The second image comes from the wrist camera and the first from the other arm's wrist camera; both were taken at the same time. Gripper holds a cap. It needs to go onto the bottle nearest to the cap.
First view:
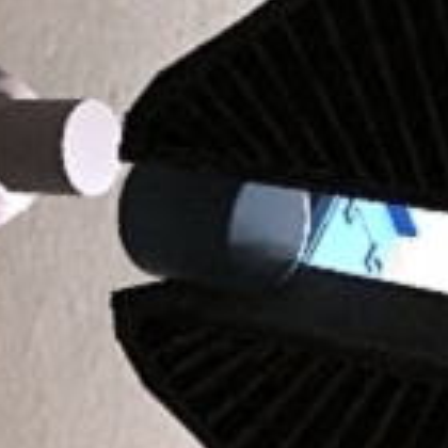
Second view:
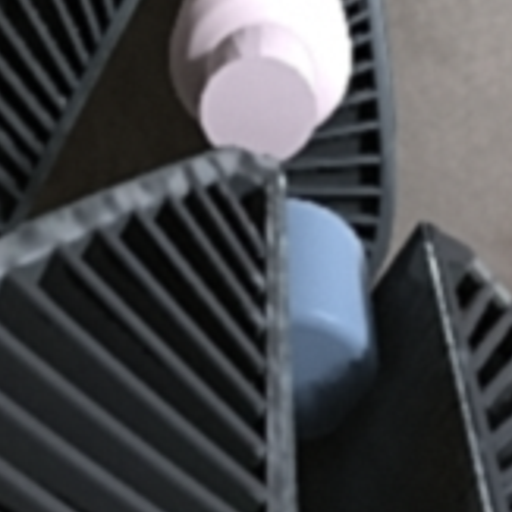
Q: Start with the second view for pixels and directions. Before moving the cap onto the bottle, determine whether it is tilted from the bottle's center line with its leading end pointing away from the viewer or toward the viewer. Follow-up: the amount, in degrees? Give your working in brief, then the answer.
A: If it were straight, the cap would be seen about 29° from end-on
It's seen about 39° from end-on
Its back end leans 39 - 29 = 10° away from the viewer, so its leading end points toward the viewer
Final answer: toward, 10 degrees
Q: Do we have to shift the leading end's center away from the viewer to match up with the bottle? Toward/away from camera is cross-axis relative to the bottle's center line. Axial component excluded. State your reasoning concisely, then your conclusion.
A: The second view: leading end at (279, 263), bottle at (258, 111)
The first view: leading end at (163, 207), bottle at (94, 147)
Let g be the gap along the axis, d the offset away from the second view's camera, and s the offset to the right in the second view
s ≈ 2.3 mm
In the second view it looks 13.3 mm out along the axis: 0.35 g + 0.94 d - 0.03 s = 13.3
In the first view it looks 7.4 mm out along the axis: 0.79 g - 0.53 d + 0.31 s = 7.4
Solving: g = 14.4 mm, d = 8.9 mm
Final answer: no
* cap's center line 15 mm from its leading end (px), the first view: (269, 227)
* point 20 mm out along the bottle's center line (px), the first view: (238, 149)
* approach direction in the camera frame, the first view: [-0.91, -0.03, 0.41]
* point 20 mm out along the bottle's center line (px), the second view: (254, 198)
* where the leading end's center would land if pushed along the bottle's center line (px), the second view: (279, 194)
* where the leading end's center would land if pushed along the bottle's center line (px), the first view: (58, 204)
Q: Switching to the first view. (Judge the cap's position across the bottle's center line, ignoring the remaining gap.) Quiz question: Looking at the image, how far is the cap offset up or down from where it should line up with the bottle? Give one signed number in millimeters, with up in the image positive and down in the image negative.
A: -6.7 mm
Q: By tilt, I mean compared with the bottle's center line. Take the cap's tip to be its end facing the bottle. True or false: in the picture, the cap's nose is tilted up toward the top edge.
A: True
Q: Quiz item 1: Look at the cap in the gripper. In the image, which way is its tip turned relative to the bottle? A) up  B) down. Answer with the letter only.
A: A
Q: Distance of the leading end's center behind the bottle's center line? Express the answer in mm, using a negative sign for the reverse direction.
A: -6.3
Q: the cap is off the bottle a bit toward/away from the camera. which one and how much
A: toward, 6.3 mm
